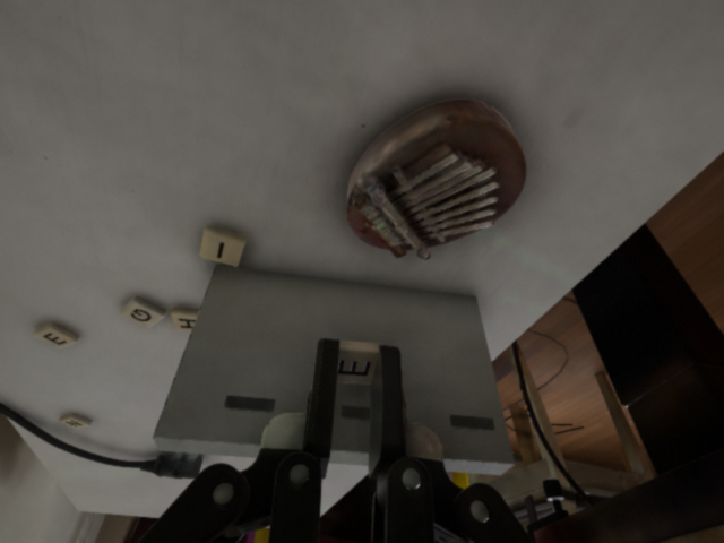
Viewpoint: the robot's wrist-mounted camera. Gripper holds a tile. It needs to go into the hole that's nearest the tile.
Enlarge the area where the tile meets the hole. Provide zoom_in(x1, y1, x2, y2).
zoom_in(280, 290, 430, 440)
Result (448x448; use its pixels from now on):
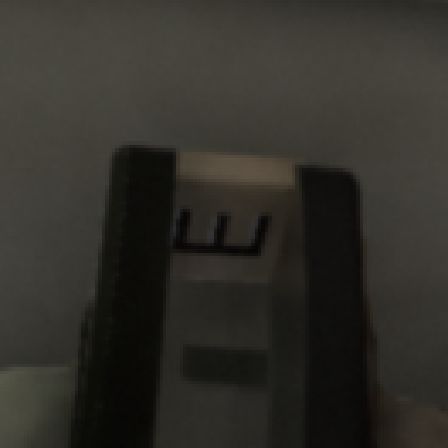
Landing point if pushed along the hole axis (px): (183, 348)
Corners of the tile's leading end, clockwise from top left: (132, 246), (281, 256), (283, 287), (130, 277)
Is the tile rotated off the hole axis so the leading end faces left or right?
Right
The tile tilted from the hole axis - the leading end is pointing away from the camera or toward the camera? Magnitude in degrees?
Toward, 7°
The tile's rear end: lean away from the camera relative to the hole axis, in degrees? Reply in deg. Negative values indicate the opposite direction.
7
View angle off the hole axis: 25°
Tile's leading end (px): (207, 266)
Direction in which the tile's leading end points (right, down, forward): [-0.15, 0.77, 0.62]
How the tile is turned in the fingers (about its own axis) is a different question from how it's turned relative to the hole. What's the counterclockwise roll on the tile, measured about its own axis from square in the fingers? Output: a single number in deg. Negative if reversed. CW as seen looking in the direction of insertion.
2
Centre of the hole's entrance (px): (252, 368)
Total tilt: 8°
